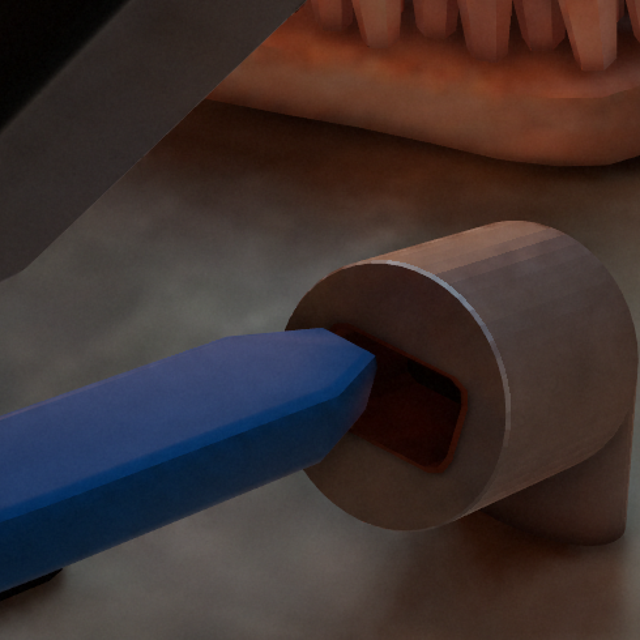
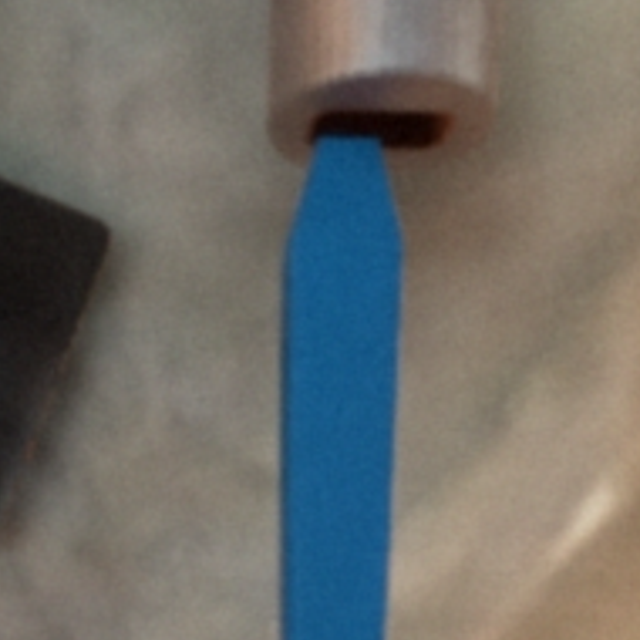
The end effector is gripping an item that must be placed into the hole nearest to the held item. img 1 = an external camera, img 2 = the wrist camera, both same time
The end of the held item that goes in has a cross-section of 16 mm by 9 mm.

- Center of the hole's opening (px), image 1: (387, 397)
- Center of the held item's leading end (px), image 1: (341, 372)
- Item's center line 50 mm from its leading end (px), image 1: (46, 485)
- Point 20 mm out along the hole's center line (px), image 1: (283, 436)
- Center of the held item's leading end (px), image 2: (344, 146)
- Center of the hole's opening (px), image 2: (379, 130)
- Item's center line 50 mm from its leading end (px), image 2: (335, 537)
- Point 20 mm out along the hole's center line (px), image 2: (374, 290)
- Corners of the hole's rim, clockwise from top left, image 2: (320, 109), (455, 113), (435, 149), (307, 146)
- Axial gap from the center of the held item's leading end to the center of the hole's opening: 2.6 mm
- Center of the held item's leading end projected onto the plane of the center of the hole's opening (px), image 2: (345, 124)
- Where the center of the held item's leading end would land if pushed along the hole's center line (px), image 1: (355, 368)
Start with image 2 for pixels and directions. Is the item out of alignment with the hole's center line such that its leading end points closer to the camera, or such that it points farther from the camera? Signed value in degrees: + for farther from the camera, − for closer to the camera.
-1
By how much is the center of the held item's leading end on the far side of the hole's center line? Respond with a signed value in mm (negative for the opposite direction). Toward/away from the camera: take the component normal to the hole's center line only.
-2.2
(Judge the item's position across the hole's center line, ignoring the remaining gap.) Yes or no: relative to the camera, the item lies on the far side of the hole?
No
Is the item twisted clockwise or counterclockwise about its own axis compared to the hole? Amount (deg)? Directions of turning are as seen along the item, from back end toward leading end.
Clockwise, 1°
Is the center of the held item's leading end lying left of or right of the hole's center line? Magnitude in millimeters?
Left, 4.5 mm
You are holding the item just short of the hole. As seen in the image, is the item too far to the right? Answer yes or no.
No
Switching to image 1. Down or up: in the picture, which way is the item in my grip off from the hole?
up
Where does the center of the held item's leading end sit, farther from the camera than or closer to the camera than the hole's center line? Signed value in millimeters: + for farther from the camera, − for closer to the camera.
+2.8
